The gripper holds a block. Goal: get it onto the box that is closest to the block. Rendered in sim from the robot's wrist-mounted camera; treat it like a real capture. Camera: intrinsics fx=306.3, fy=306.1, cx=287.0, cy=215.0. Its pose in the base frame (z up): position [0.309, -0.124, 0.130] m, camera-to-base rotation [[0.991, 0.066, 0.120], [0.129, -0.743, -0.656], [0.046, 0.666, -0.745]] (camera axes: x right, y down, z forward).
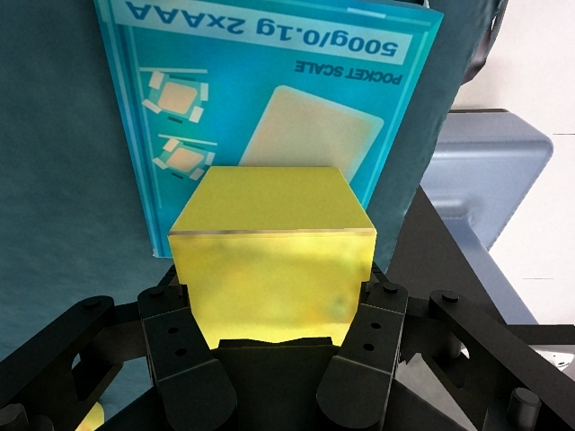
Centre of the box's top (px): (260, 168)
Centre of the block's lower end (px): (274, 221)
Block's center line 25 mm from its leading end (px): (274, 244)
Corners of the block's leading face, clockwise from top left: (208, 165), (338, 165), (329, 268), (220, 269)
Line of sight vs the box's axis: 33°
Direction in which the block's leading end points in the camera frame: [-0.04, -0.46, 0.89]
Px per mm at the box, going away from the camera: 1.5
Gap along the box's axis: 10.7 mm
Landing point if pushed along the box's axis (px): (274, 210)
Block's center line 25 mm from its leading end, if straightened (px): (275, 253)

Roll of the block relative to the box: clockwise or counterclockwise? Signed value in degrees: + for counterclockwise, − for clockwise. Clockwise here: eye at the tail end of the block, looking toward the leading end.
+6

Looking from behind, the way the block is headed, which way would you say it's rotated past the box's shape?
Counterclockwise.

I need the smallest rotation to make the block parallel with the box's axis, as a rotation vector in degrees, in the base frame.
[15, 2, 0]

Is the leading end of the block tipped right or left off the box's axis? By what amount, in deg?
1° right

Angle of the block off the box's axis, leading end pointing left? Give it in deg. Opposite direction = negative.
-1

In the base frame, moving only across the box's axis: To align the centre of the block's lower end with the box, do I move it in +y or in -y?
+y

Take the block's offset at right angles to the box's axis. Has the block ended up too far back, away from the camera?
Yes

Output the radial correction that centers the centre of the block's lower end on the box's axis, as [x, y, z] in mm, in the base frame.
[-10.6, 29.6, 0.0]

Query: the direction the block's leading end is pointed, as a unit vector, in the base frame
[0.04, -0.25, -0.97]

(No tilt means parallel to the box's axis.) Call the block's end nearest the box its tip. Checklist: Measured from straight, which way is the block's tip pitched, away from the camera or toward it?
The tip is pitched 15° away from the camera.

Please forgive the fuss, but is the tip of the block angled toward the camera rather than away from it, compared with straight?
No
